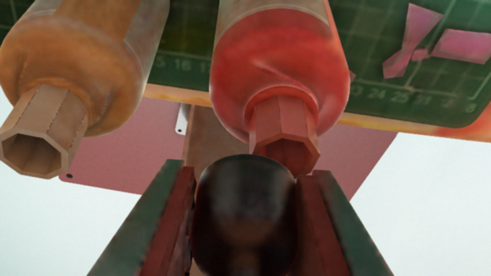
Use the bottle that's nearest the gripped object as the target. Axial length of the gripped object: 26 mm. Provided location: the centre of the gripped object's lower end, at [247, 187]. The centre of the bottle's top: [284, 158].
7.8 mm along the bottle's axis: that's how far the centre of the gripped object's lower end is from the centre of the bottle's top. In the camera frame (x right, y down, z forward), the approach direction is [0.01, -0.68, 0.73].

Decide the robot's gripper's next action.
Shift the gripped object 7.8 mm right. Then slide it straight on.
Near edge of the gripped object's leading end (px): [244, 152]
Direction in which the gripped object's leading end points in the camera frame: [0.04, -0.67, 0.74]
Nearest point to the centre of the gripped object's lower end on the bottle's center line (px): [287, 187]
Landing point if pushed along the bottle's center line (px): [247, 158]
